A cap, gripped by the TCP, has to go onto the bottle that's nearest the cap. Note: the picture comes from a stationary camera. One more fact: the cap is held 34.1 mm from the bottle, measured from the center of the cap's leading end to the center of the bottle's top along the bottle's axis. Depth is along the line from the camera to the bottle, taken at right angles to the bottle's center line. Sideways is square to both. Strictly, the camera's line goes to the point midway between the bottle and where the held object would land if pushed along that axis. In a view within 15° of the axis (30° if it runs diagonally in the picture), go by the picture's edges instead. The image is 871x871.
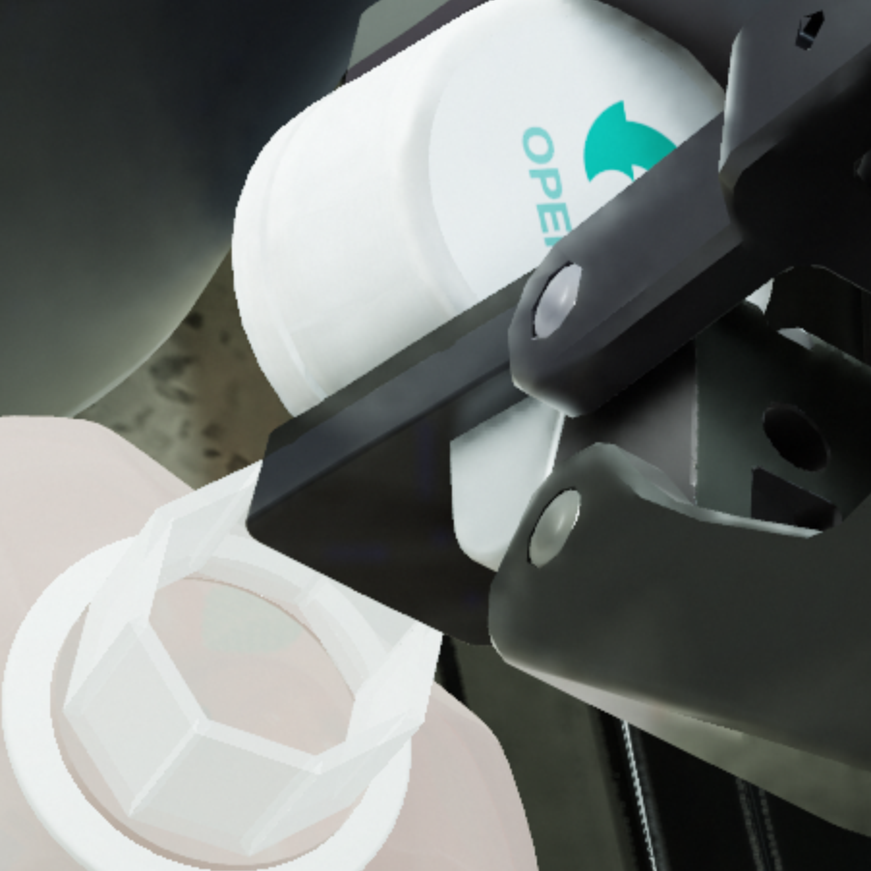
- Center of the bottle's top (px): [289, 614]
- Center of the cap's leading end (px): [423, 295]
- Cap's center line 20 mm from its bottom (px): [582, 193]
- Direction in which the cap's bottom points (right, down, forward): [-0.50, 0.33, 0.80]
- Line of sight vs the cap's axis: 39°
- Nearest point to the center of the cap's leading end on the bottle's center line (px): [446, 423]
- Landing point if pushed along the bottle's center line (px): [270, 494]

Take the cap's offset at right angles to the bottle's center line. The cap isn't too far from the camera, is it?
Yes, it is.

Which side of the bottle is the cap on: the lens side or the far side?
the far side

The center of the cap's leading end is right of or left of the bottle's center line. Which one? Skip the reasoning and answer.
Left
